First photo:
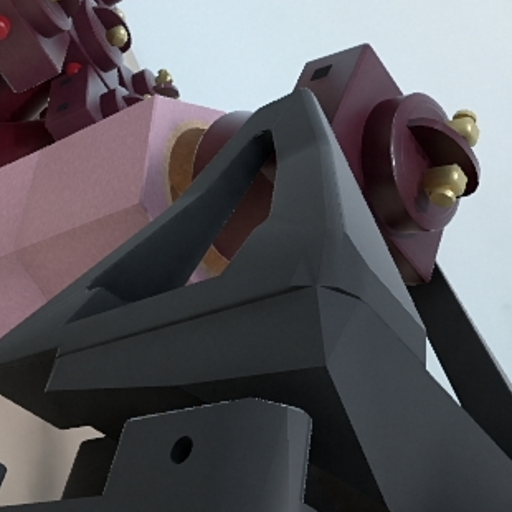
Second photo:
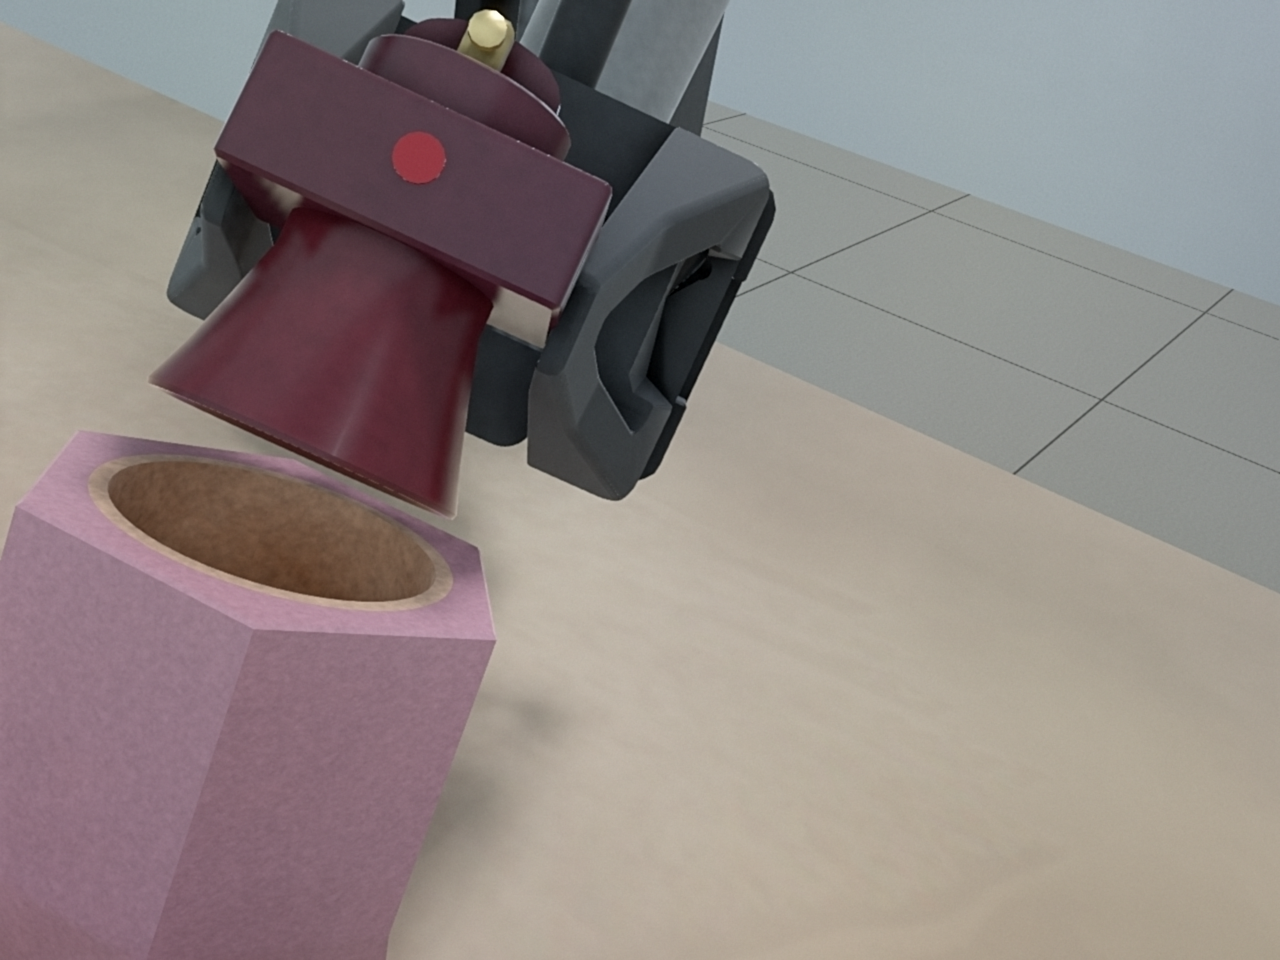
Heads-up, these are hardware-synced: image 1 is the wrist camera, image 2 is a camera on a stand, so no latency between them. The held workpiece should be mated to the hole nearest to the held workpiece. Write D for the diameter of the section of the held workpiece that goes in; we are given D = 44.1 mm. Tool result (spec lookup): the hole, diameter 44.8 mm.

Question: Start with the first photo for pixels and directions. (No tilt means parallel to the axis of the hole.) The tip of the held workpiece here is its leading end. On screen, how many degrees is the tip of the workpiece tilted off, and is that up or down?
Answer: 8°, up
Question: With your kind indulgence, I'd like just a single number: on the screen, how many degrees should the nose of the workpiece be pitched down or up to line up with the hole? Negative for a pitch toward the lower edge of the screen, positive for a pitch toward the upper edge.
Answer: -8°
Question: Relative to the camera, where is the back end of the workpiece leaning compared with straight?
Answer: Toward the camera
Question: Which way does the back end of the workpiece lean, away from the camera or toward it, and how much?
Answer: Toward the camera, 17 degrees.
